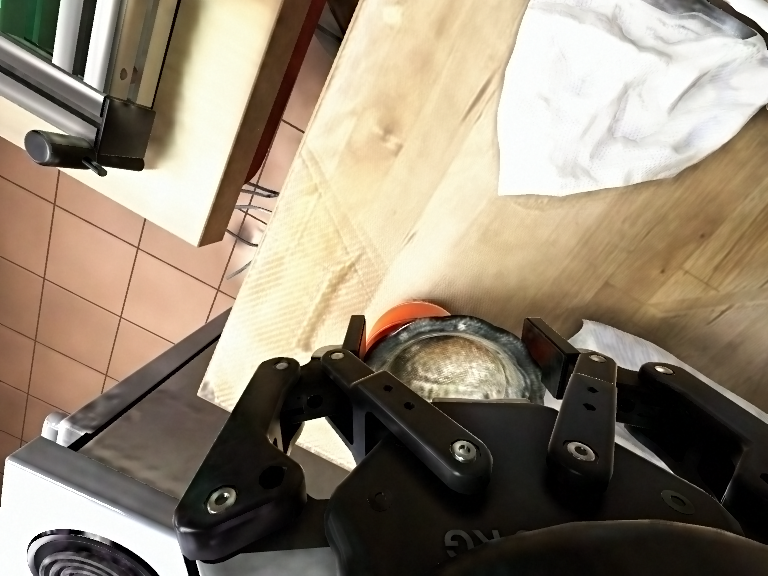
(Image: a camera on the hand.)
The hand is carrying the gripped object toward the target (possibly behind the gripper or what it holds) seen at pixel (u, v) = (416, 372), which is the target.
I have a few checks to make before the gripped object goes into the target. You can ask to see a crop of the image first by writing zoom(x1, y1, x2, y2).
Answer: zoom(250, 160, 580, 490)
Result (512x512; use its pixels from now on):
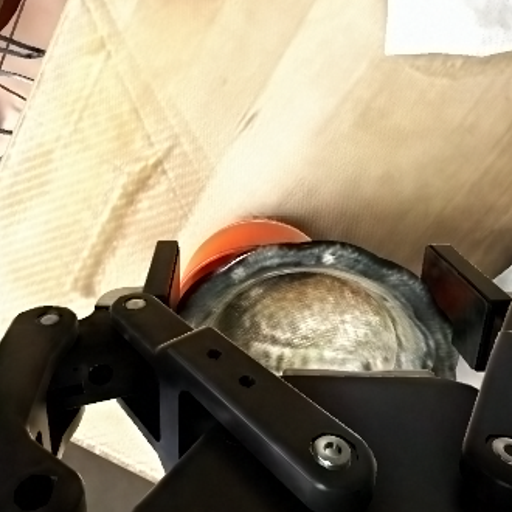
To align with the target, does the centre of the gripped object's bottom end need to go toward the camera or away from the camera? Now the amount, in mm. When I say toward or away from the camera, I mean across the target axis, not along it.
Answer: Away, 12 mm
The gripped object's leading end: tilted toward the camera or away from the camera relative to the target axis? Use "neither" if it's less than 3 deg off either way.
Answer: neither
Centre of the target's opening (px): (258, 329)
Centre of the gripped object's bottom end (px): (297, 325)
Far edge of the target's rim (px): (264, 400)
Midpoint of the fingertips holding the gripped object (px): (294, 255)
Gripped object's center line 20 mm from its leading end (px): (303, 360)
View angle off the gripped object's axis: 34 deg
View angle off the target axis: 34 deg
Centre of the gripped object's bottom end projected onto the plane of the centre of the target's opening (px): (294, 301)
